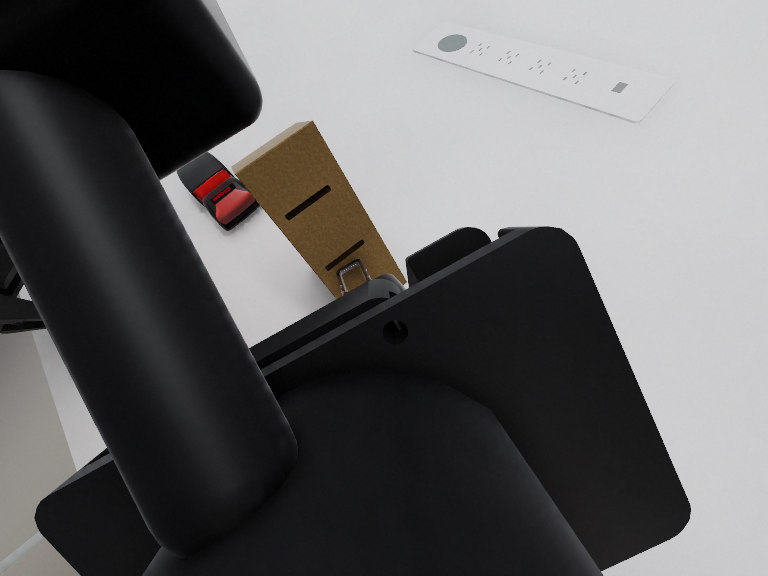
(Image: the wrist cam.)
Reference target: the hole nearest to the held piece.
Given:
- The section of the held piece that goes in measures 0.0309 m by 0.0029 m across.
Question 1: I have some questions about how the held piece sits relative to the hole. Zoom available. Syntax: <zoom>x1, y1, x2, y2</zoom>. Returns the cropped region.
<zoom>280, 220, 380, 320</zoom>
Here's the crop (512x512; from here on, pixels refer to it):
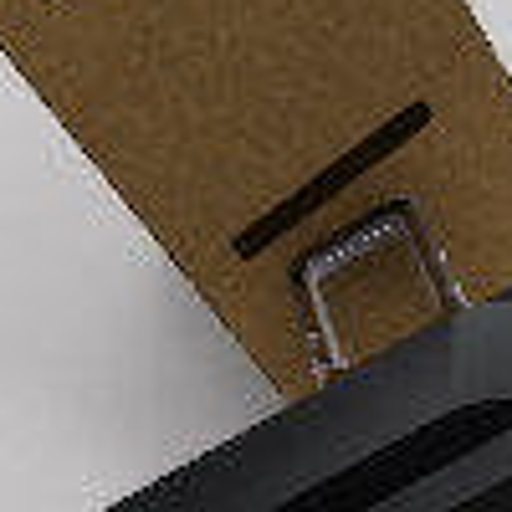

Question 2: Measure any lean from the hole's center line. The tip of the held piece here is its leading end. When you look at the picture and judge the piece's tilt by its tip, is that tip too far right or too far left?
The tip is too far right.

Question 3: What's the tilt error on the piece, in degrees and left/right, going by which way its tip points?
9° right

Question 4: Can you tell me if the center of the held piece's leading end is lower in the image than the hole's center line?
yes

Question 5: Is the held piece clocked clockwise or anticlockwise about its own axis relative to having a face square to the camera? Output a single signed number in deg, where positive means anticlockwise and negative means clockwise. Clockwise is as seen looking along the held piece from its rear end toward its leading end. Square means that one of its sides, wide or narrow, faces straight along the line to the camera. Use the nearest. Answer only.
11

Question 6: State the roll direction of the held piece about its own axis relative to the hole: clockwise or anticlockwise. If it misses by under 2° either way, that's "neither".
neither

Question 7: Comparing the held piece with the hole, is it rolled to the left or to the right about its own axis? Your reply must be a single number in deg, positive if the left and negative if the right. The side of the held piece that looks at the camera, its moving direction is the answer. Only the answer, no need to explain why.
-1

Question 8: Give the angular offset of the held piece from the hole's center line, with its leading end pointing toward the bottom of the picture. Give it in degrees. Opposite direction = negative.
-9

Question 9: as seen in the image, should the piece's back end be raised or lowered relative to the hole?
it should be raised.

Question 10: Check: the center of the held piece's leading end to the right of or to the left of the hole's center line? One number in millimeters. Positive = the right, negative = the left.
1.2

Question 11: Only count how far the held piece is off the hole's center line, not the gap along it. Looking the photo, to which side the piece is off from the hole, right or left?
Right
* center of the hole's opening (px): (333, 179)
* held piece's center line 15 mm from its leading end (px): (372, 290)
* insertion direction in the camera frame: [-0.44, -0.40, 0.80]
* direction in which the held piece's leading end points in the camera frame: [-0.29, -0.56, 0.78]
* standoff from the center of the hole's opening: 1.5 mm
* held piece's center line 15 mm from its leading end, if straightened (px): (390, 270)
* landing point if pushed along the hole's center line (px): (344, 225)
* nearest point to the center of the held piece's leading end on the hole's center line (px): (337, 183)
